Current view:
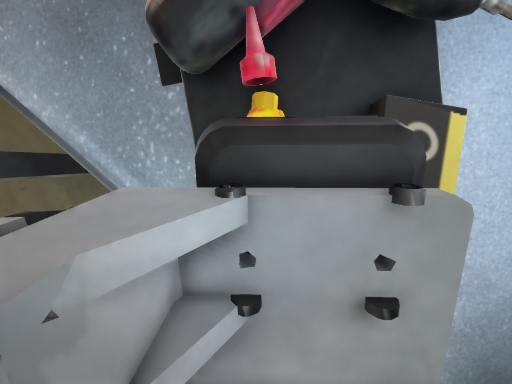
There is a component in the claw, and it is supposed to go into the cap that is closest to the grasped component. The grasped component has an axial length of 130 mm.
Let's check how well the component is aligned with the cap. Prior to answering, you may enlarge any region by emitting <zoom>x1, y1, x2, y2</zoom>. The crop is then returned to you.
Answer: <zoom>210, 30, 310, 130</zoom>
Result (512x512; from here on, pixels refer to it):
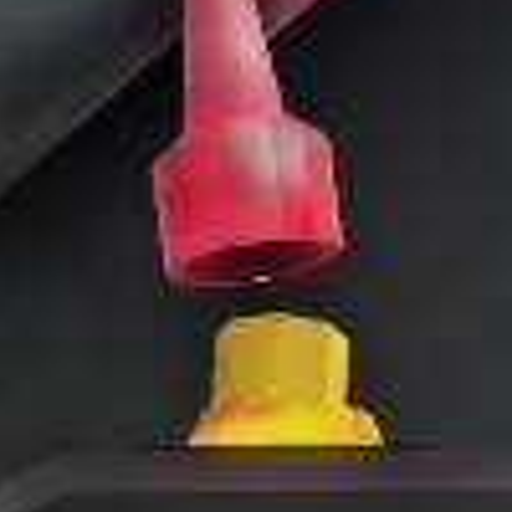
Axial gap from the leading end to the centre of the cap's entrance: 8.2 mm
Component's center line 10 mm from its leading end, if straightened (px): [292, 427]
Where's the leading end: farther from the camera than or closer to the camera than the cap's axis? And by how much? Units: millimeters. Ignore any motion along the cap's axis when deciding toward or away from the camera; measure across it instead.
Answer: Unclear from this view: somewhere between 0.0 mm and 11.0 mm farther. I'd look again from closer, or from another side.
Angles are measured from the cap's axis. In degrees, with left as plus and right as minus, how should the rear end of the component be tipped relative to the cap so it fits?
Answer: -10°
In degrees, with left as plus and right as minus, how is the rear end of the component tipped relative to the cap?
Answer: +10°
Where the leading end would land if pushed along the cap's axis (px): [273, 265]
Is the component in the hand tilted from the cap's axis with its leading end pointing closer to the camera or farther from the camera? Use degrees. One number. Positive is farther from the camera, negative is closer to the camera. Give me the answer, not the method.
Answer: 11
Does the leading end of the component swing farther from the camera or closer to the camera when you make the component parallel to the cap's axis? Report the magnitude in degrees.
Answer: 11 degrees closer
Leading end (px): [281, 339]
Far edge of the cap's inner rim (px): [256, 277]
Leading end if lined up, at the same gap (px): [262, 336]
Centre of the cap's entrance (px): [253, 261]
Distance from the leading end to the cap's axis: 4.0 mm
